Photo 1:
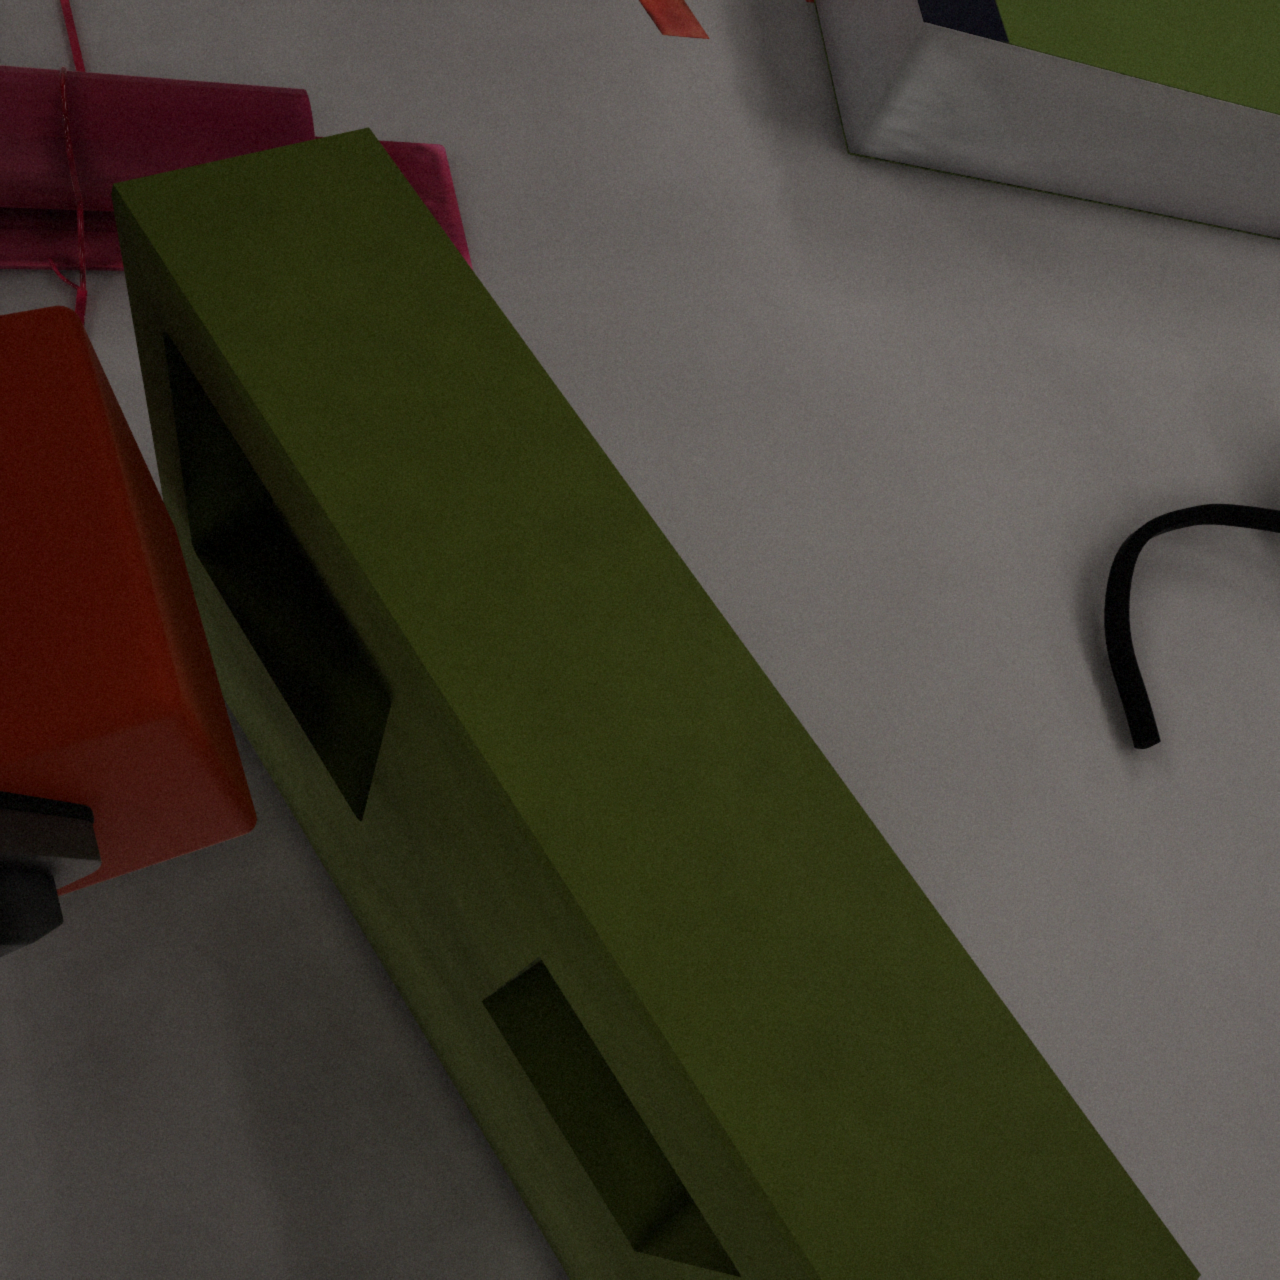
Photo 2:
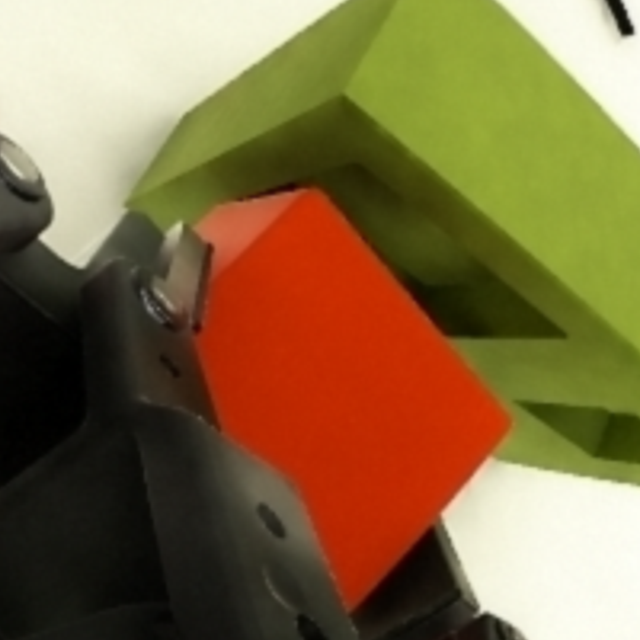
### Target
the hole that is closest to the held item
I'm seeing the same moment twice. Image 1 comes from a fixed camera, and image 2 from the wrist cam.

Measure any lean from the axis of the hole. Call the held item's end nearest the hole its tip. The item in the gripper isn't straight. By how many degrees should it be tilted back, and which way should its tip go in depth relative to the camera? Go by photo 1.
12.6°, tip away from the camera
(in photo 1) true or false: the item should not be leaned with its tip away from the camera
false
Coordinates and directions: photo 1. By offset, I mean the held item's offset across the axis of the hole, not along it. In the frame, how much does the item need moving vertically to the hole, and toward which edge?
5.9 mm, toward the bottom edge
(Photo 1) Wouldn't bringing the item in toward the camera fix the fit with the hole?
No
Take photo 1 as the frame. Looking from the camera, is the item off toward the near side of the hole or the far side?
Near side
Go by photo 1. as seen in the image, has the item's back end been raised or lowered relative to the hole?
it's been raised.
